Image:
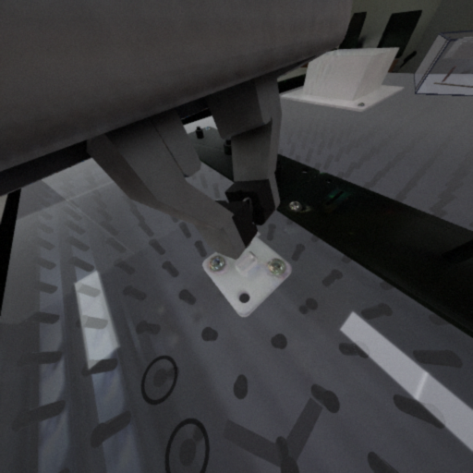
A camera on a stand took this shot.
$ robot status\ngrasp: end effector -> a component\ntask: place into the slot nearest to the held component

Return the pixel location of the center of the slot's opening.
x=246, y=260
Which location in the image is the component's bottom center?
x=247, y=247
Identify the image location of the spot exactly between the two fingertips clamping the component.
x=248, y=230
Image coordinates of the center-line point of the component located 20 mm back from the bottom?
x=246, y=223
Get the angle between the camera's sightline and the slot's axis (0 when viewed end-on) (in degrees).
27.2°
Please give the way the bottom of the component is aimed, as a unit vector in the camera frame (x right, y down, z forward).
[0.07, 0.60, 0.80]
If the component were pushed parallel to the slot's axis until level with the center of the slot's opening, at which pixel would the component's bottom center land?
x=247, y=250
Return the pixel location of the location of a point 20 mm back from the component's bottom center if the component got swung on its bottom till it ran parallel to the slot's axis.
x=246, y=223
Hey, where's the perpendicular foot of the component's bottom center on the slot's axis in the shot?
x=245, y=257
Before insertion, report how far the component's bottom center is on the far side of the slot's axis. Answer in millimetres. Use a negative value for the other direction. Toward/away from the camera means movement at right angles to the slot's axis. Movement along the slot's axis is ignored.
7
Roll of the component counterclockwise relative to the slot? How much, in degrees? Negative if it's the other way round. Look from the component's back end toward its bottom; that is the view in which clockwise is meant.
7.0
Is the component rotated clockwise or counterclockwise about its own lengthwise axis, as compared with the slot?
counterclockwise
